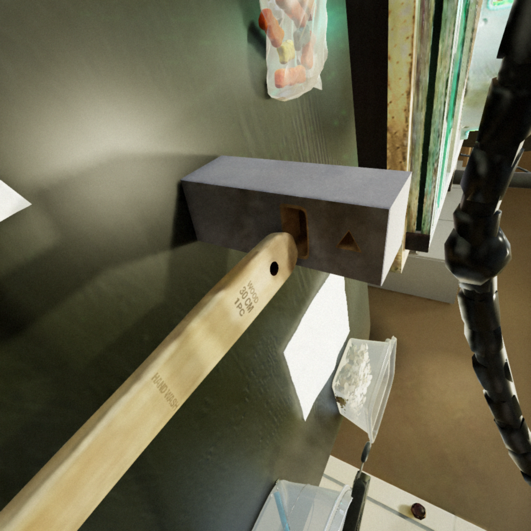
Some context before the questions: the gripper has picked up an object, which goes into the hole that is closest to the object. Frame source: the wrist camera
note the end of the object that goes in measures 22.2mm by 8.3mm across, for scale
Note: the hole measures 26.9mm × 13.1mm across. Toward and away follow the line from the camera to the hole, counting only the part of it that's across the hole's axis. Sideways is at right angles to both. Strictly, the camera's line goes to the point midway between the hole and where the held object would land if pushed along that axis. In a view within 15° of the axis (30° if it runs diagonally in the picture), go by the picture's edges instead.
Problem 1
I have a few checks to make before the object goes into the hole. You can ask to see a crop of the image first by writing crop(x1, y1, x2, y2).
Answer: crop(170, 170, 360, 360)
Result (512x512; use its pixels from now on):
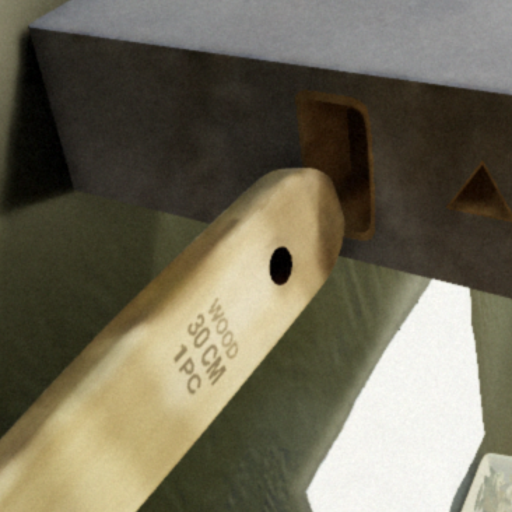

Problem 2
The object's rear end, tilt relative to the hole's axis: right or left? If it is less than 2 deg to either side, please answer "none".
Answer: none

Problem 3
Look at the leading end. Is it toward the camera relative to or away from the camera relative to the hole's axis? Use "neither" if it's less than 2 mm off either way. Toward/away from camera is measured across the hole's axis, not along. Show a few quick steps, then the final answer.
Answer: Leading end at (323, 196), hole at (337, 168)
Gap along the axis ≈ 5.1 mm
Pushed straight in, it lands at (336, 182)
Its miss has a component of 10.8 px away from the camera
Scale that way ≈ 4.04 px/mm
Offset = 10.8 / 4.04 = 2.7 mm
=> Away

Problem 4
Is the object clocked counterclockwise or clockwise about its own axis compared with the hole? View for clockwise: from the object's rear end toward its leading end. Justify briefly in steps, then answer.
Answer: Across its leading end, its midline runs from (315, 170) to (332, 222)
Matched to the hole, that would run from (321, 170) to (326, 221)
So it's rolled about 13° counterclockwise
=> Counterclockwise

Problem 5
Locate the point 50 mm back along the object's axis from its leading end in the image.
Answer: (168, 377)

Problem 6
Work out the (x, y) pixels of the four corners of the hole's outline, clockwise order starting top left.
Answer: (299, 97), (365, 108), (372, 235), (311, 221)

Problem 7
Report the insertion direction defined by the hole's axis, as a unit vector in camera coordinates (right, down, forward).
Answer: [0.51, -0.56, 0.65]

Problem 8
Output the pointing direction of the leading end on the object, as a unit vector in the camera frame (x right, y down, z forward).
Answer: [0.50, -0.57, 0.65]

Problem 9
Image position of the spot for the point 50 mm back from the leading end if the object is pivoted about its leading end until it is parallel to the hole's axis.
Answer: (166, 372)

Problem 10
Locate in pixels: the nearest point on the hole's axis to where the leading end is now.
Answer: (324, 182)

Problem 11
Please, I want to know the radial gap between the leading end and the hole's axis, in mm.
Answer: 3.1 mm
